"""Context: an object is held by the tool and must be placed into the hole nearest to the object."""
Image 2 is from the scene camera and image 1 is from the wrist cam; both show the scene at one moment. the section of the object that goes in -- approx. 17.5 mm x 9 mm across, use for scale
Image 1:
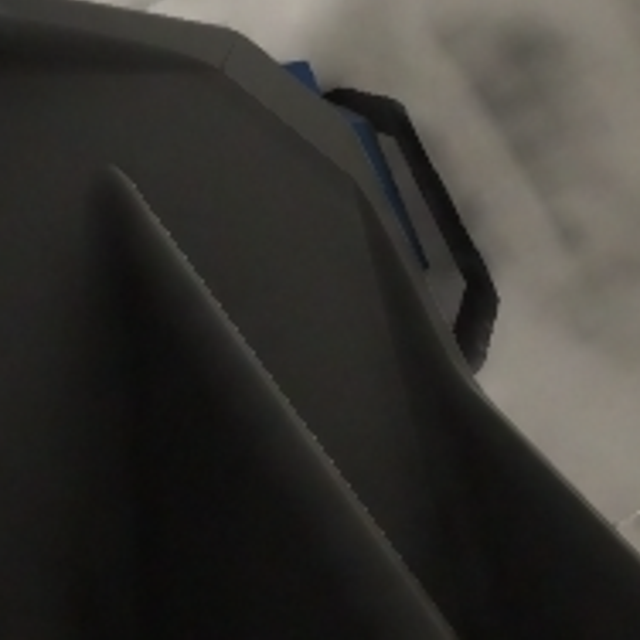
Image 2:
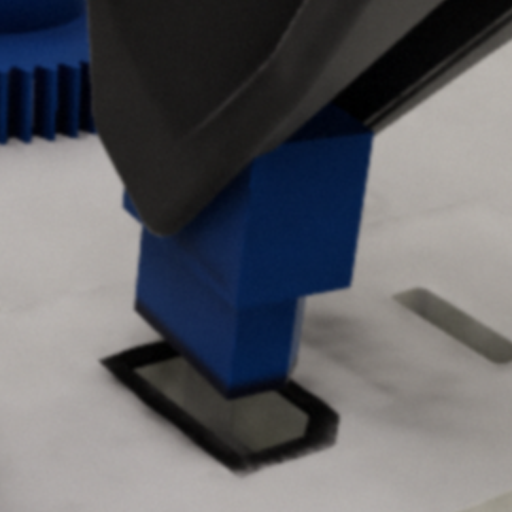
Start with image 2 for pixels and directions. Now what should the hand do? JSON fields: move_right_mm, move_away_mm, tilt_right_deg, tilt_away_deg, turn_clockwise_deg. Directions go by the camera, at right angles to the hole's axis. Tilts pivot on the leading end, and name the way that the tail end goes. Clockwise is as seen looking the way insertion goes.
{"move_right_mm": 0.9, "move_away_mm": -2.1, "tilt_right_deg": -2, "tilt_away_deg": 1, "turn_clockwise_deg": -5}
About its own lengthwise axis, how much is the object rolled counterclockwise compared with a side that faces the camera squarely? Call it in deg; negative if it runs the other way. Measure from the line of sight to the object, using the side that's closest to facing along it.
33
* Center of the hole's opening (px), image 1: [374, 239]
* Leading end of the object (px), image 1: [345, 215]
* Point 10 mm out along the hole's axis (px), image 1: [320, 257]
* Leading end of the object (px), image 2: [222, 344]
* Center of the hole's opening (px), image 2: [228, 394]
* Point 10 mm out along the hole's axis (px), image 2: [236, 297]
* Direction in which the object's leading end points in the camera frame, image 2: [-0.17, 0.90, 0.40]
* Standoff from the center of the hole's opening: 4.1 mm
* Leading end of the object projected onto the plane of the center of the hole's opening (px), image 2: [219, 383]
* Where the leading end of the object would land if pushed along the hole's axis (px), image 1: [367, 209]
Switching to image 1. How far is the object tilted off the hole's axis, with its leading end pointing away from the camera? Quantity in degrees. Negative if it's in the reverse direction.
1
